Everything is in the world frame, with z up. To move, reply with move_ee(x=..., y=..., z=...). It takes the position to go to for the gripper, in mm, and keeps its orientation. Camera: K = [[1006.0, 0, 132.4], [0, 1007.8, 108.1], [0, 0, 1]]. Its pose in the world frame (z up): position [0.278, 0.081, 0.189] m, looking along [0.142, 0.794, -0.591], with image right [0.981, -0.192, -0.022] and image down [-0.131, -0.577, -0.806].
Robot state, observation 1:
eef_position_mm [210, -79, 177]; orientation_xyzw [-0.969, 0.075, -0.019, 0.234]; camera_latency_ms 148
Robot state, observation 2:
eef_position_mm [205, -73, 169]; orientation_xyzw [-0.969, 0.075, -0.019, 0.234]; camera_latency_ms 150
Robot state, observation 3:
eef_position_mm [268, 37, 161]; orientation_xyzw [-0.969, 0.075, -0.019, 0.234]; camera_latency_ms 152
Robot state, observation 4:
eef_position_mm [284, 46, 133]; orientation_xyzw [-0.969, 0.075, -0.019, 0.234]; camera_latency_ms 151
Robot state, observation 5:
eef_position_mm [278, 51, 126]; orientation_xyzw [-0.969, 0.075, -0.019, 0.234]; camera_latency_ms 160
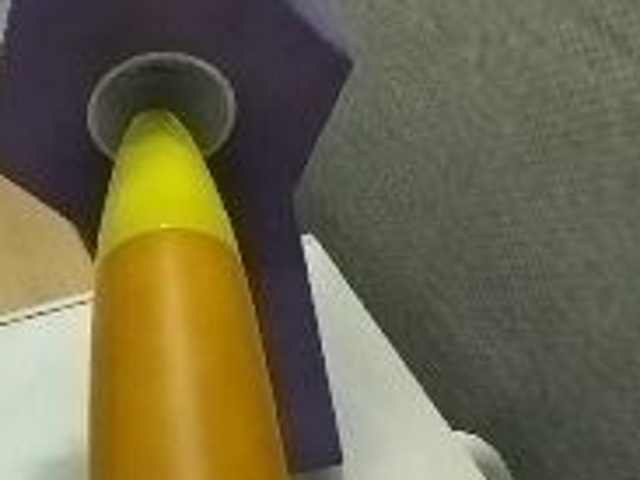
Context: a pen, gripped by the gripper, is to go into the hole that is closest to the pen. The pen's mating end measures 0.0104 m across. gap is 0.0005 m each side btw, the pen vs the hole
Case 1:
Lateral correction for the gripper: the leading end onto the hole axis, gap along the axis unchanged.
move_ee(x=279, y=51, z=127)
